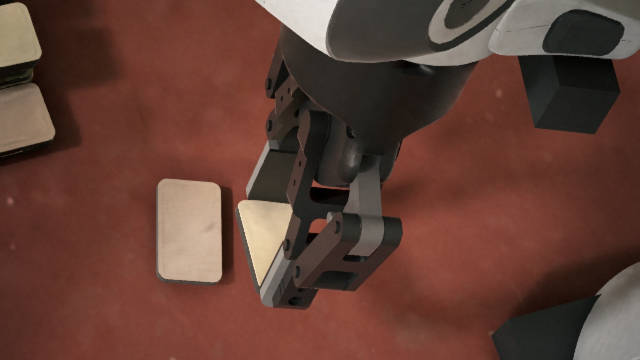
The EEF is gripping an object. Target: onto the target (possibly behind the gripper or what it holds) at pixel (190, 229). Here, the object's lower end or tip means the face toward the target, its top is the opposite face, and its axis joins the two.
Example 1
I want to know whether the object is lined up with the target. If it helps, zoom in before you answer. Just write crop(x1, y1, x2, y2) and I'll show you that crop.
crop(130, 80, 410, 360)
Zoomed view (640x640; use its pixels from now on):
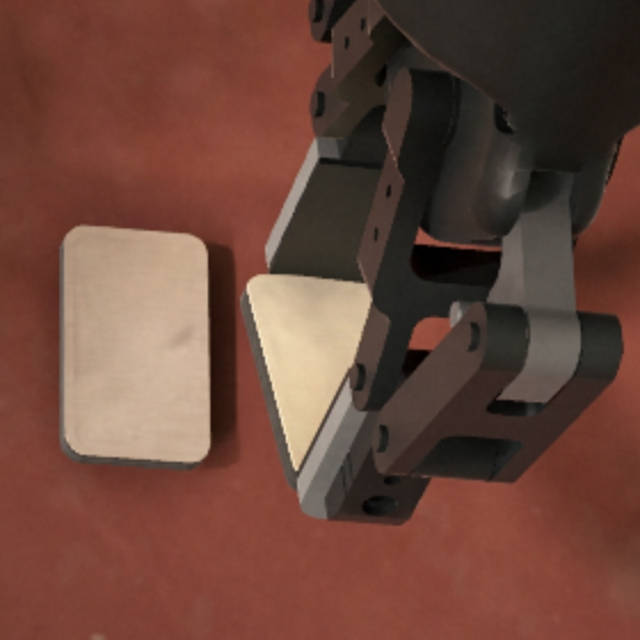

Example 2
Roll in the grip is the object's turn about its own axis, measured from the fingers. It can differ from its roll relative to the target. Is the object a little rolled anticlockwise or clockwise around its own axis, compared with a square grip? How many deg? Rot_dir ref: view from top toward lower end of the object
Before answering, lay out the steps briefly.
Across its lower end, its midline runs from [262, 391] to [402, 393]
Square in the fingers, that would run from [260, 384] to [403, 400]
So it's rolled about 6° anticlockwise
=> 6° anticlockwise

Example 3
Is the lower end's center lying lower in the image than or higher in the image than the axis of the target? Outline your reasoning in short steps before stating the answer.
Lower end at [332, 392], target at [137, 342]
Gap along the axis ≈ 33.5 mm
Pushed straight on, it lands at [287, 454]
Its miss has a component of 95.6 px toward the bottom of the picture
Scale that way ≈ 4.82 px/mm
Offset = 95.6 / 4.82 = 19.8 mm
=> Lower

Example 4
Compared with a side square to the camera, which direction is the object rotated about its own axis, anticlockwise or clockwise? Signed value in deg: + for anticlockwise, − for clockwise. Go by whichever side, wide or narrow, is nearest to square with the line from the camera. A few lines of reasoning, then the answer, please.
Across its lower end, its midline runs from [262, 391] to [402, 393]
Square to the camera, that would run from [265, 355] to [399, 429]
So it's rolled about 36° anticlockwise
=> 36

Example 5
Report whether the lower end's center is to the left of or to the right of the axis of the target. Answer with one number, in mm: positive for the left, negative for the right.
-30.2

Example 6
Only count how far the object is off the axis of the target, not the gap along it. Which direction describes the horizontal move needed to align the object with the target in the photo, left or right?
Left

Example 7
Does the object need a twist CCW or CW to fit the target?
It needs a 7° twist CW.

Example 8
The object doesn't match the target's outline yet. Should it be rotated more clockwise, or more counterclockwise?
It should be rotated more clockwise.

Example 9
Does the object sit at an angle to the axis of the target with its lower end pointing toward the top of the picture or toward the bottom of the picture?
Down

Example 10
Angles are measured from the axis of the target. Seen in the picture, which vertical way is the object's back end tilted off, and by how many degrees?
Up, 16°

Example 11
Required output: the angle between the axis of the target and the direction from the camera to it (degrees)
25

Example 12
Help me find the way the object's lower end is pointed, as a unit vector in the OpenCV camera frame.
[-0.34, 0.61, 0.72]

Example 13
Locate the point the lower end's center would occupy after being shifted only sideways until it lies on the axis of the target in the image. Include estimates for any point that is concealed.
[177, 277]
